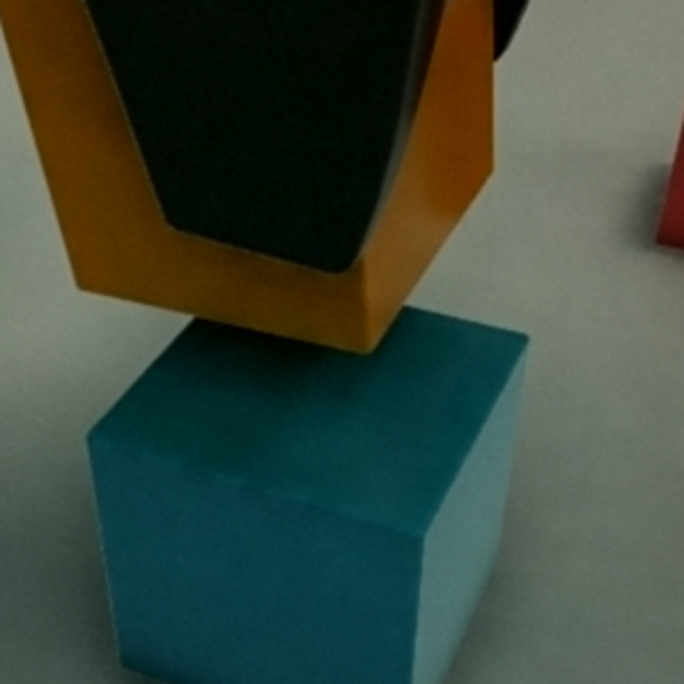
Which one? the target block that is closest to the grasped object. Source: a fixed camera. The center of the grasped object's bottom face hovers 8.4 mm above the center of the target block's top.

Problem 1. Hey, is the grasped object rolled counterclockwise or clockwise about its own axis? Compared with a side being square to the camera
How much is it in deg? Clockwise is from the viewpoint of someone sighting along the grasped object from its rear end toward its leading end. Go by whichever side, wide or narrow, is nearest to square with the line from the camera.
31° clockwise
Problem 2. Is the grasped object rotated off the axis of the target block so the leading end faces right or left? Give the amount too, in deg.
6° right
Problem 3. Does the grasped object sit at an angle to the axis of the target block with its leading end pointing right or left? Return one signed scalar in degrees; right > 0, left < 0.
6
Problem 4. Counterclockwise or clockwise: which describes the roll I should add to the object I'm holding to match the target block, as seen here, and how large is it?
Counterclockwise, 3°.
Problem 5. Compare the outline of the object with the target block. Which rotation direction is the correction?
Counterclockwise
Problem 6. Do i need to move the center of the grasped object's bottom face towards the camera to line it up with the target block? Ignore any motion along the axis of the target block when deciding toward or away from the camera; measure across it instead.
yes
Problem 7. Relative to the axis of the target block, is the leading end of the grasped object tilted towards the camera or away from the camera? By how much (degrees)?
4° away
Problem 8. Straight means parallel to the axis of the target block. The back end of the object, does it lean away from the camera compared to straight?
No
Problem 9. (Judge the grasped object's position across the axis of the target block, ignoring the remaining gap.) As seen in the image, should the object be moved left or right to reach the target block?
Right
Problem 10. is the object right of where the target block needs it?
no
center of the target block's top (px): (318, 378)
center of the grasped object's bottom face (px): (289, 230)
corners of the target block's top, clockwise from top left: (240, 262), (534, 329), (425, 536), (79, 433)
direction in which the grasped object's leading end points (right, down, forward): [0.13, 0.73, 0.67]
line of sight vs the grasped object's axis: 57°
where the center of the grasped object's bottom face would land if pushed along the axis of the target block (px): (289, 287)
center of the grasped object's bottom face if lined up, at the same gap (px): (319, 318)
